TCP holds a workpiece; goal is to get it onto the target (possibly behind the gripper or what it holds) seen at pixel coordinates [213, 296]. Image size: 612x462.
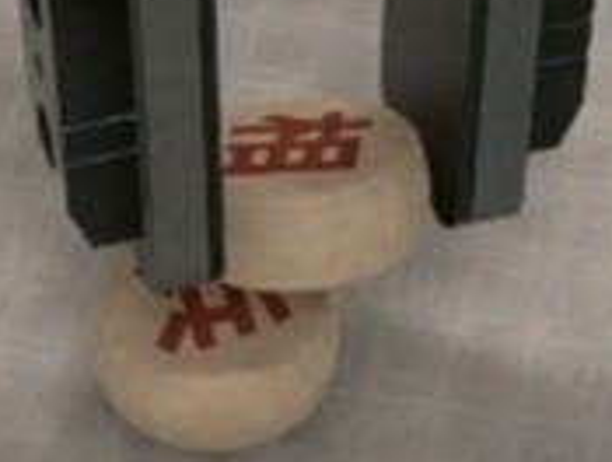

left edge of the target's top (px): (95, 298)
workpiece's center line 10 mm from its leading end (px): (297, 149)
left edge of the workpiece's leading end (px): (187, 254)
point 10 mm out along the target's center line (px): (210, 221)
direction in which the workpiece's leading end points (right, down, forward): [0.13, 0.86, 0.49]
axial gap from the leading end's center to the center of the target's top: 4.6 mm
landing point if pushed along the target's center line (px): (307, 277)
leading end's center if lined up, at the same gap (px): (212, 262)

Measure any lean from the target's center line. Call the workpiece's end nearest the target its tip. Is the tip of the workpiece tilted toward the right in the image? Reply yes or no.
yes

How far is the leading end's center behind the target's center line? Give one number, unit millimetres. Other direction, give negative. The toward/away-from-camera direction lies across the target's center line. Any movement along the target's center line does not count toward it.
2.4

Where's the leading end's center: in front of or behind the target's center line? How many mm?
behind, 2.4 mm

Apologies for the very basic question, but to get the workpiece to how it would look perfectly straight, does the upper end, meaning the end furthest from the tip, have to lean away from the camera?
No

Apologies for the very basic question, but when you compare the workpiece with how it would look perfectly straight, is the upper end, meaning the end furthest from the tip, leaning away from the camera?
Yes
